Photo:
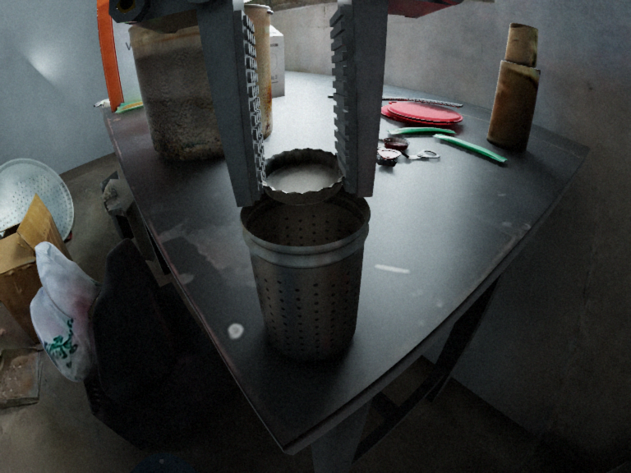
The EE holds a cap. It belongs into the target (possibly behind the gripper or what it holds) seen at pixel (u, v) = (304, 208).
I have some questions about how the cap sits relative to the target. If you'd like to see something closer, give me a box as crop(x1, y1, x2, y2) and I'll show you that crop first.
crop(180, 80, 420, 320)
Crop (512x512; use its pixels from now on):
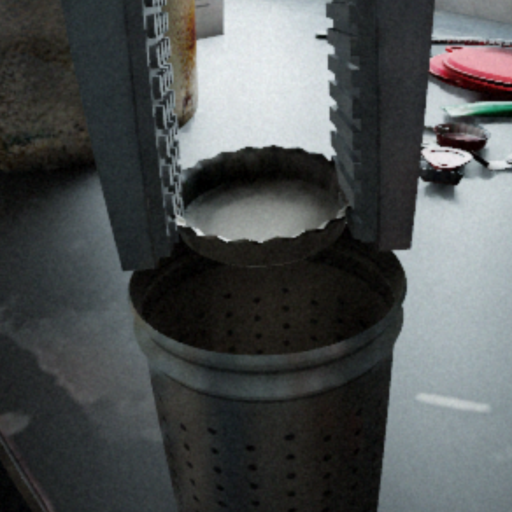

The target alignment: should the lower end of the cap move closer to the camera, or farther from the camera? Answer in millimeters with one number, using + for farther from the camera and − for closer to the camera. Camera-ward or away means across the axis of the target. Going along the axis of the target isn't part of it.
-13.1

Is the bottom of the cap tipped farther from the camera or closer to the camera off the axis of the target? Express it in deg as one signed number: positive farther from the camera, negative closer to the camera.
5

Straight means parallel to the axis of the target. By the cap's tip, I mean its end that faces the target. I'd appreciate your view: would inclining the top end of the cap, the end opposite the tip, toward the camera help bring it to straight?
No

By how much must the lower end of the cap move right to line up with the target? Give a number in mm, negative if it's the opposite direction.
0.3

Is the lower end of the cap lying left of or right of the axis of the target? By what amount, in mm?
Left, 0.3 mm
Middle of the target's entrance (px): [266, 273]
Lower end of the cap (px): [262, 222]
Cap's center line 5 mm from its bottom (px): [260, 193]
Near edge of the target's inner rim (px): [270, 356]
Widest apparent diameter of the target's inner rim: 272 px
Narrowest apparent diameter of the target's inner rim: 141 px
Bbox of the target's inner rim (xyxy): [130, 214, 402, 356]
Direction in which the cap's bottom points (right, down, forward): [0.03, 0.75, 0.66]
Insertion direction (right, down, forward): [0.02, 0.81, 0.59]
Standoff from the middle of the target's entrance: 1.3 mm
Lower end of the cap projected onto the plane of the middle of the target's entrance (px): [262, 230]
